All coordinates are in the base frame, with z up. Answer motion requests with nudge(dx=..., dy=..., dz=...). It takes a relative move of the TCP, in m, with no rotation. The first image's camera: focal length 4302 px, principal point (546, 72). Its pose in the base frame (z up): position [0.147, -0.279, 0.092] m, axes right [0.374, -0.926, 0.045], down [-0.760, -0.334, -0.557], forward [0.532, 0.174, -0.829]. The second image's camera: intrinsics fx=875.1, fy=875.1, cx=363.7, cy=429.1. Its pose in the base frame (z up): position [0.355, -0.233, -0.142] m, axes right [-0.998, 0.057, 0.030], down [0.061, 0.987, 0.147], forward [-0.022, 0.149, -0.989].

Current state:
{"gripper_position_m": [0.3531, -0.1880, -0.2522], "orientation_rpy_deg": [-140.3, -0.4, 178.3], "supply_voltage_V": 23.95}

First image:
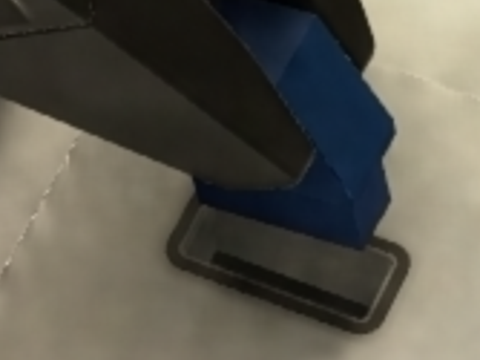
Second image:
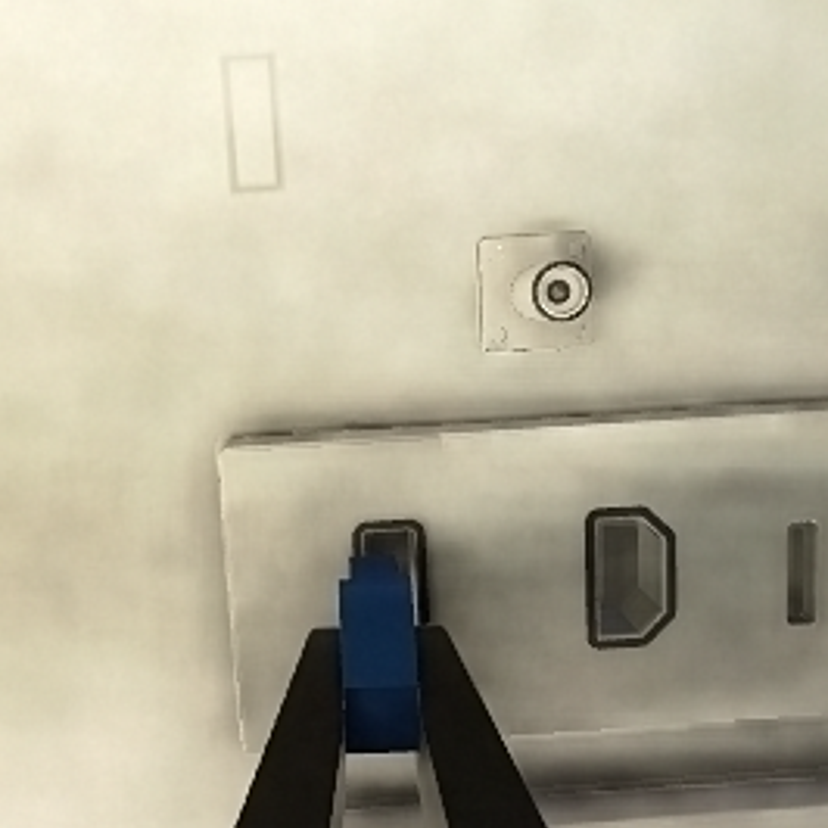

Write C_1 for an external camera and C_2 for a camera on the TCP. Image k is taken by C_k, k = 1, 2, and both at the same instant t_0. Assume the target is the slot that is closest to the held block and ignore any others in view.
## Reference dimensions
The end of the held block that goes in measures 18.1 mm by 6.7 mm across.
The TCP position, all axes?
[0.3531, -0.1880, -0.2522]
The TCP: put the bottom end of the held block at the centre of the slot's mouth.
nudge(dx=-0.0030, dy=-0.0006, dz=-0.0052)
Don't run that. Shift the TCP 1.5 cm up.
nudge(dx=0.0000, dy=0.0000, dz=0.0150)
